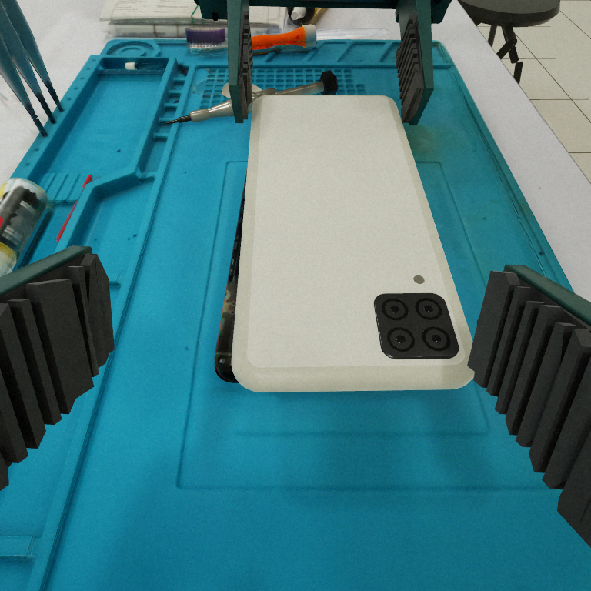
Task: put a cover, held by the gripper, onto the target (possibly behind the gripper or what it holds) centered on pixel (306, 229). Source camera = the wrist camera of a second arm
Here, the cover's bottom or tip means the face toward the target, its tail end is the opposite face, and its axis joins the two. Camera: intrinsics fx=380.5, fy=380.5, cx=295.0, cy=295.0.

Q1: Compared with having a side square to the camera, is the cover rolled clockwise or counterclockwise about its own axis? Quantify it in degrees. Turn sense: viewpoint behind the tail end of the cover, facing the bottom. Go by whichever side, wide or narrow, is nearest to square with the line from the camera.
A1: 9° counterclockwise
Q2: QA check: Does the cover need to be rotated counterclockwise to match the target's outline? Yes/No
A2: No
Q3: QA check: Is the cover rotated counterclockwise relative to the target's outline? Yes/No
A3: Yes
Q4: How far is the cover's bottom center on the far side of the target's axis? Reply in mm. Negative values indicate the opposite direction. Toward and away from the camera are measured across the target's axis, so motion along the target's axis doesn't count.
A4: -14.9
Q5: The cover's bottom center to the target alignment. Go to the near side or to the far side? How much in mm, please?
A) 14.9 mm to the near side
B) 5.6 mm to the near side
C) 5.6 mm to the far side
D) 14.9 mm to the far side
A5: D
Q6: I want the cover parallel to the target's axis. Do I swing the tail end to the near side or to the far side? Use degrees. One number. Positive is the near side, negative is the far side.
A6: 0
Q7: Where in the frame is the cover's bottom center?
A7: (334, 207)
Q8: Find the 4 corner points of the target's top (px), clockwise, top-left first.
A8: (251, 136), (366, 139), (396, 379), (210, 372)
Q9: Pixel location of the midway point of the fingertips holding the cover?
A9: (328, 105)
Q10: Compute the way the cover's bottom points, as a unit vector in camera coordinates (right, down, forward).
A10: [-0.01, 0.57, 0.82]
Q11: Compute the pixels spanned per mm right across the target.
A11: 1.9
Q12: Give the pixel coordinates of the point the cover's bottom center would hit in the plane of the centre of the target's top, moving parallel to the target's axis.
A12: (329, 252)
